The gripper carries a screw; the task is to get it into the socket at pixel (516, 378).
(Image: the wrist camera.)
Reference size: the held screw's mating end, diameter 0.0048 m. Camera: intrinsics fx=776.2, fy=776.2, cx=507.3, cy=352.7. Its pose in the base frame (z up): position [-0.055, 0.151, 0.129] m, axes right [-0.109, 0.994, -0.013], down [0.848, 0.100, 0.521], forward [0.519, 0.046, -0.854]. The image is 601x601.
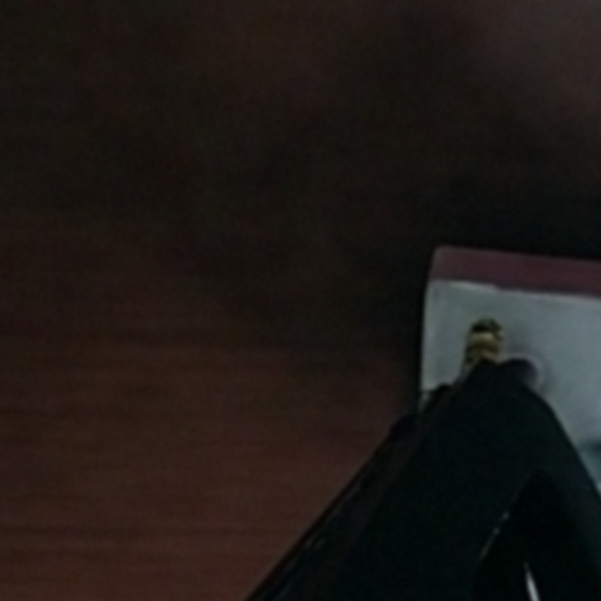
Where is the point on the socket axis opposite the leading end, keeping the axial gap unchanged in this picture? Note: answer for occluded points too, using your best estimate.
x=516, y=381

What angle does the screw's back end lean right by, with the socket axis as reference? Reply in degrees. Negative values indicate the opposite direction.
-3

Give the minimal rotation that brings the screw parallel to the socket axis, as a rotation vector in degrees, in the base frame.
[-2, -5, 0]

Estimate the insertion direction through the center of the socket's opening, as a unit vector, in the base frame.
[0.00, 0.00, -1.00]

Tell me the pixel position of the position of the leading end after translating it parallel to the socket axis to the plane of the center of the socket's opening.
x=486, y=325

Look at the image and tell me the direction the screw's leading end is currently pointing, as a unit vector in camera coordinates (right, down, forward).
[0.06, -0.59, 0.80]

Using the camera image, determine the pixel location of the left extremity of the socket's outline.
x=493, y=377

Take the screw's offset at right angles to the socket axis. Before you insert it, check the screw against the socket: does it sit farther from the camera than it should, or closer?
Closer

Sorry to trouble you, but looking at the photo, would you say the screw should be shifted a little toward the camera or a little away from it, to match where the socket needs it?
away

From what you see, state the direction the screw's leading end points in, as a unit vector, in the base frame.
[-0.09, 0.04, -0.99]

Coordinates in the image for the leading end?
x=485, y=328

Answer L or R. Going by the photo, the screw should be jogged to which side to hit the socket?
R

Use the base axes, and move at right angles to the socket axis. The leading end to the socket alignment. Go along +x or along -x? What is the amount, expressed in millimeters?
8 mm +x

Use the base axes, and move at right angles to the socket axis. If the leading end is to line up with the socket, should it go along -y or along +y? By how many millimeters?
5 mm +y

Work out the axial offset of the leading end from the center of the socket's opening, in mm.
1

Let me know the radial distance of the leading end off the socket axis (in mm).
10
